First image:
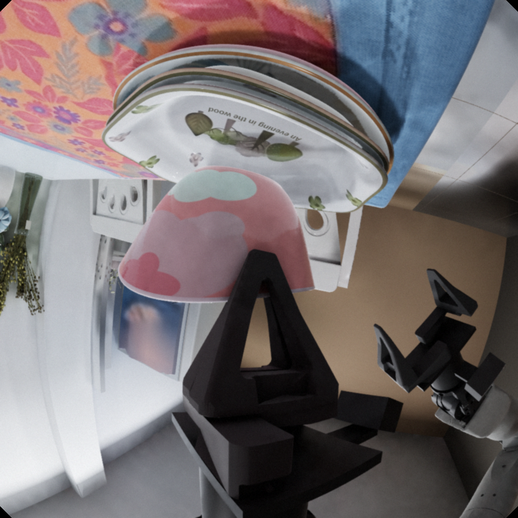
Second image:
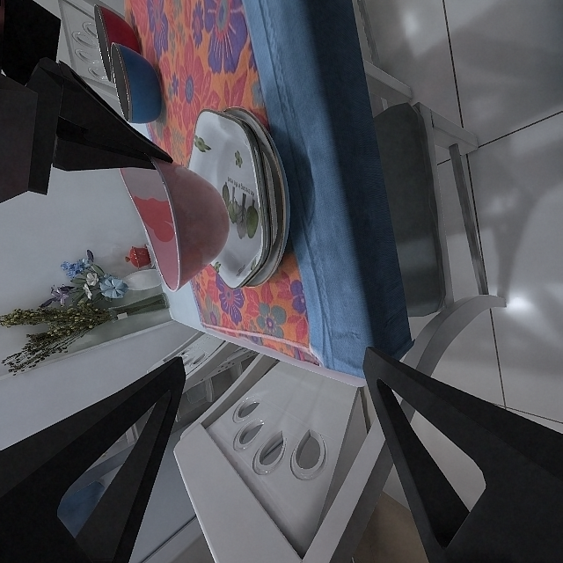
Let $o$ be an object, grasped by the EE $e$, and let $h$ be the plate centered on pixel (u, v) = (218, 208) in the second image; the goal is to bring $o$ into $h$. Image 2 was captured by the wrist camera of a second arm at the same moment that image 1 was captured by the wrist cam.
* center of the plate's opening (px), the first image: (240, 173)
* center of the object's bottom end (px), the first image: (238, 182)
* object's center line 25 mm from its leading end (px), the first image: (231, 213)
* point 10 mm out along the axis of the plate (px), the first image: (236, 186)
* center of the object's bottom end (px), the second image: (216, 218)
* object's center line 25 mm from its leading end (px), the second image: (195, 220)
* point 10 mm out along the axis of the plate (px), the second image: (210, 209)
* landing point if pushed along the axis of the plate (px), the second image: (218, 218)
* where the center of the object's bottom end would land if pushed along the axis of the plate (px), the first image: (239, 177)
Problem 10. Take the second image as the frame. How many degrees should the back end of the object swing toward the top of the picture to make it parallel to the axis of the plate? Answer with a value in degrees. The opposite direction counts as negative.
0.2
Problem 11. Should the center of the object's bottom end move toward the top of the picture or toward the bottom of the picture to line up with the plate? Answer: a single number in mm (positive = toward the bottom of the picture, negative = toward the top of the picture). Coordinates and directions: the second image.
-11.1
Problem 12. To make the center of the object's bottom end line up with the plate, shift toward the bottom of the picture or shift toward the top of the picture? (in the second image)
up
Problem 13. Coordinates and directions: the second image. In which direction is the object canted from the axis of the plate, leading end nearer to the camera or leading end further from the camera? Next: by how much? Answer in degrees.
0.8 deg further
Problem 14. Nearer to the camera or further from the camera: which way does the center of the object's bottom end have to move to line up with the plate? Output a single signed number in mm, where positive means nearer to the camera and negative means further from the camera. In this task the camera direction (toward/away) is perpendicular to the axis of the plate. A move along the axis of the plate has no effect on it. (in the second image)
1.9
